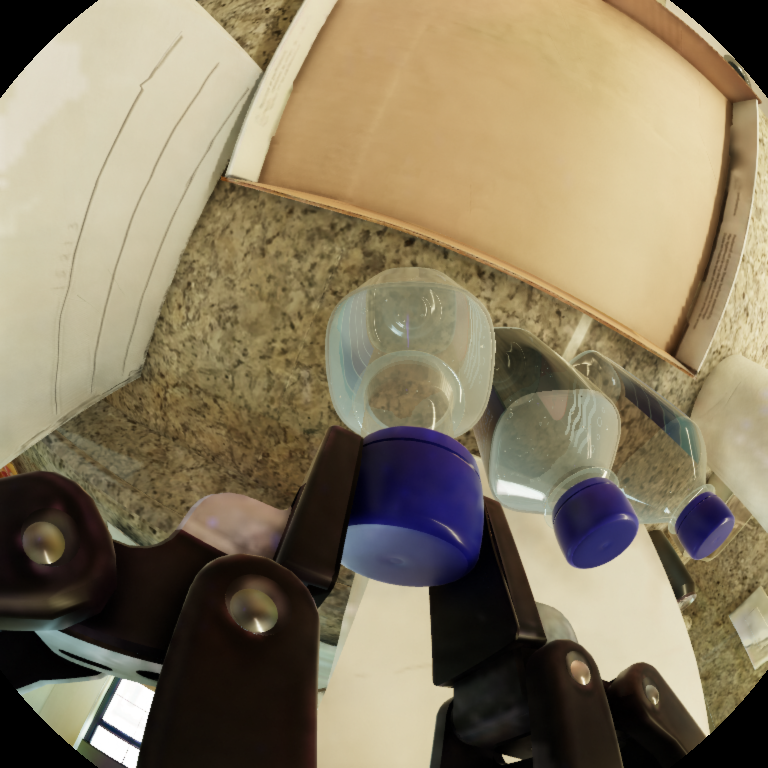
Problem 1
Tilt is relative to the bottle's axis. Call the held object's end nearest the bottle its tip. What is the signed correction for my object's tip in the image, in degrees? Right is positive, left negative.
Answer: -7°

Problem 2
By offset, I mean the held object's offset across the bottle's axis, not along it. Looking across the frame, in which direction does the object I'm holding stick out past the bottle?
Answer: To the right.

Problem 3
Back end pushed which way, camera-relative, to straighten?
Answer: Toward the camera.

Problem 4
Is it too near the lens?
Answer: No

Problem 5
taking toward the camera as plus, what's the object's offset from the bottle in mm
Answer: -2 mm

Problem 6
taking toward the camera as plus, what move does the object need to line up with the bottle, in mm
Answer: +2 mm
